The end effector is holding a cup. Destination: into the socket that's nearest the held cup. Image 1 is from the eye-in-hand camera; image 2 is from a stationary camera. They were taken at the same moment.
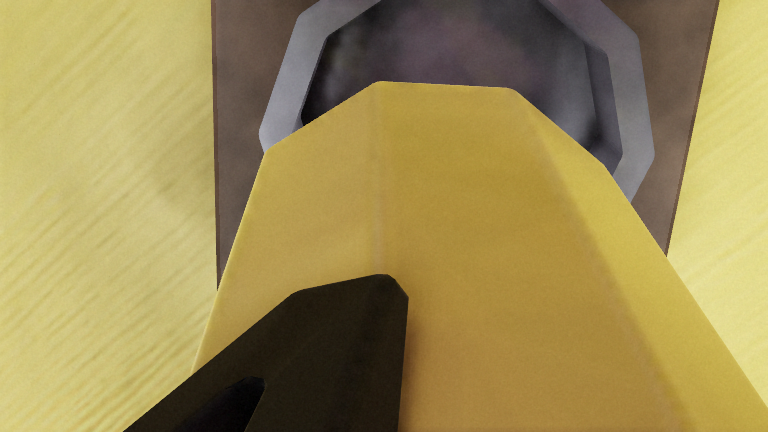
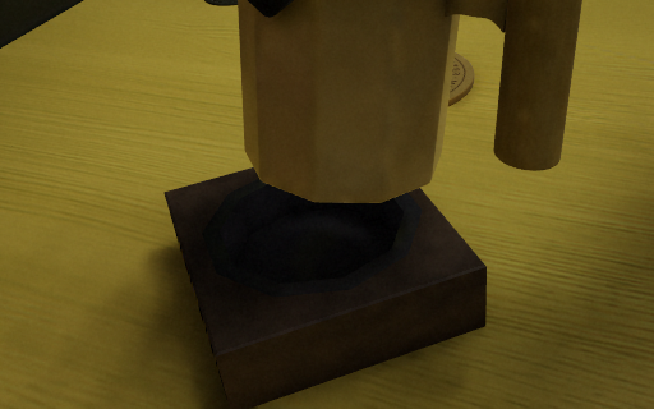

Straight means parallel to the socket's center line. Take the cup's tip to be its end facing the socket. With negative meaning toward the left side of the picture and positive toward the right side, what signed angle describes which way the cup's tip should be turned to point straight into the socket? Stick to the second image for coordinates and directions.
+8°

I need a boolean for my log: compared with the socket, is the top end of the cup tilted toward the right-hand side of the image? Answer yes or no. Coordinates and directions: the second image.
yes

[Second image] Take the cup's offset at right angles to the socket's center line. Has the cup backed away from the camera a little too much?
No

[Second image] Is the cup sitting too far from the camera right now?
No

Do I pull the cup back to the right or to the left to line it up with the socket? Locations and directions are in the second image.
left

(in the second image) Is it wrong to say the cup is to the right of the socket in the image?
No

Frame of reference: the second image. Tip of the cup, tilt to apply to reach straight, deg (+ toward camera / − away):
-4°

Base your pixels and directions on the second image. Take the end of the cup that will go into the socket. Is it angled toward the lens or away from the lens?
Toward the lens

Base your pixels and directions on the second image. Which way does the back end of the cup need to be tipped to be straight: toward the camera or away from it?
The back end needs to be tipped toward the camera.
